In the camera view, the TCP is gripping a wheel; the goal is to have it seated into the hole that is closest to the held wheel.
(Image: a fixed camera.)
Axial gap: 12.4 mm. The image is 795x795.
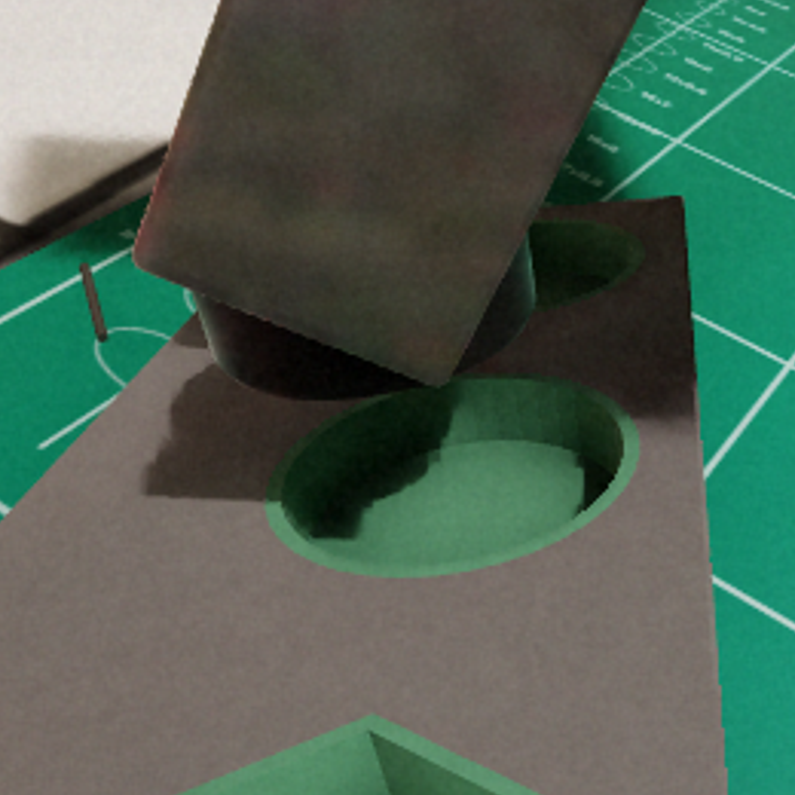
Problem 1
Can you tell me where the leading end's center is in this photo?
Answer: (380, 329)

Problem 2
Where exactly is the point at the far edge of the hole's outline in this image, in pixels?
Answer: (433, 385)

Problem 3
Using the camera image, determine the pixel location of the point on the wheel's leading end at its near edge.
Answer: (392, 397)

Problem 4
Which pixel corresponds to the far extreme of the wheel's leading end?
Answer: (370, 277)

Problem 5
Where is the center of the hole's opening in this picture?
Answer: (453, 459)

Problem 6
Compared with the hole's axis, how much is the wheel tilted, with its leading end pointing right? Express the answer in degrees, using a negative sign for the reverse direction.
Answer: 0

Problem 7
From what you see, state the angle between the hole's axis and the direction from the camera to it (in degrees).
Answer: 60

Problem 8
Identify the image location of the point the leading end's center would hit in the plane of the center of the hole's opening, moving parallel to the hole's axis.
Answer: (413, 465)

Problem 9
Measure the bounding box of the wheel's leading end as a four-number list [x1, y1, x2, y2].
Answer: [218, 270, 536, 405]
